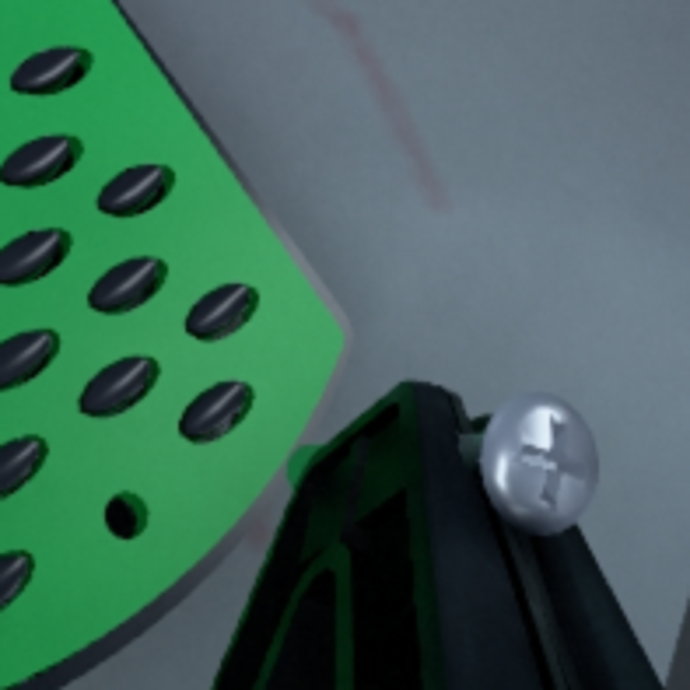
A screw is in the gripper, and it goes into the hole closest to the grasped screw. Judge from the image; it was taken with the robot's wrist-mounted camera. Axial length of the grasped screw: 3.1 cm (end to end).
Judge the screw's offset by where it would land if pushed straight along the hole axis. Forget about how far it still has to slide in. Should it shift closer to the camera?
Yes
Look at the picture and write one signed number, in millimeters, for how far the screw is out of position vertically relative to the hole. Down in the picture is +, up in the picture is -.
+3 mm
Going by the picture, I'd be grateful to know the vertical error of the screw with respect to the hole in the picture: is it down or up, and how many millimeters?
Down, 3 mm
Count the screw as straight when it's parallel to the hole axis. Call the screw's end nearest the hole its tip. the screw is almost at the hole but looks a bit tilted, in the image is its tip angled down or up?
its tip is angled up.
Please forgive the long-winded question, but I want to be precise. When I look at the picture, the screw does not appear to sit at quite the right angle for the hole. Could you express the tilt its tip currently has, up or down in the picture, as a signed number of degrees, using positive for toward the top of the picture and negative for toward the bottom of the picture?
+9°
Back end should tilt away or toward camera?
away
